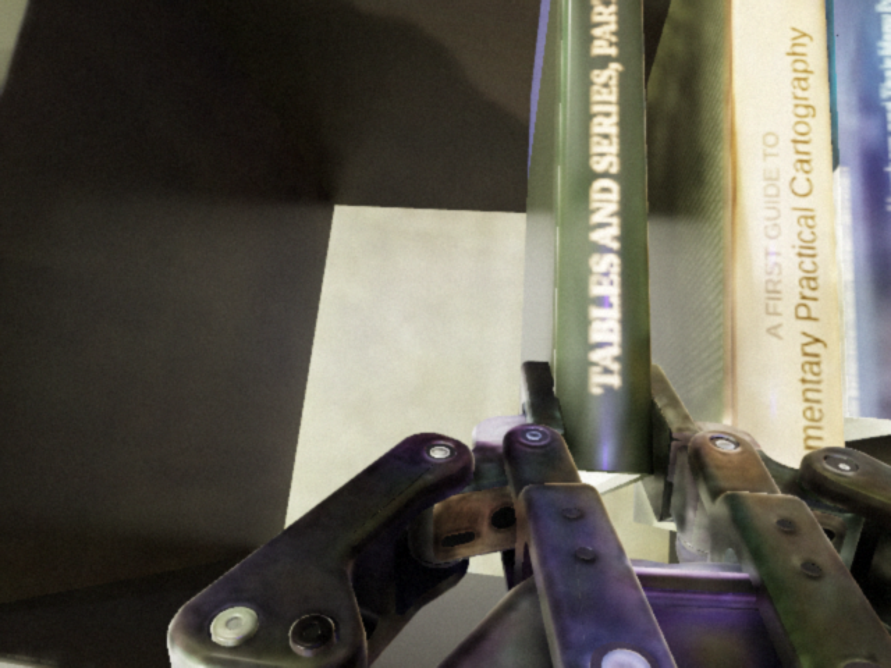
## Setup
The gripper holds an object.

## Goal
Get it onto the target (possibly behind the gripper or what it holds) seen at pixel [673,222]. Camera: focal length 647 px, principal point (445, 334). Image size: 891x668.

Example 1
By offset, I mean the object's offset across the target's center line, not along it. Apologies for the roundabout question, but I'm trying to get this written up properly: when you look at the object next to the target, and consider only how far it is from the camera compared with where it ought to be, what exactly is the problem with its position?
It's too close to the camera
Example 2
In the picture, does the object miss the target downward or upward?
It misses upward in the picture.
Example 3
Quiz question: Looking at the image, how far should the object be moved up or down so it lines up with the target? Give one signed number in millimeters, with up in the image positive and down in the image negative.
-8 mm
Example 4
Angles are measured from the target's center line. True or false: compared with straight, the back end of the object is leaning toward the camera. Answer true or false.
true
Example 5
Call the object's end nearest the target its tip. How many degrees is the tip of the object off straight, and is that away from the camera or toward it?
4°, away from the camera
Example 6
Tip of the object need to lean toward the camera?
Yes
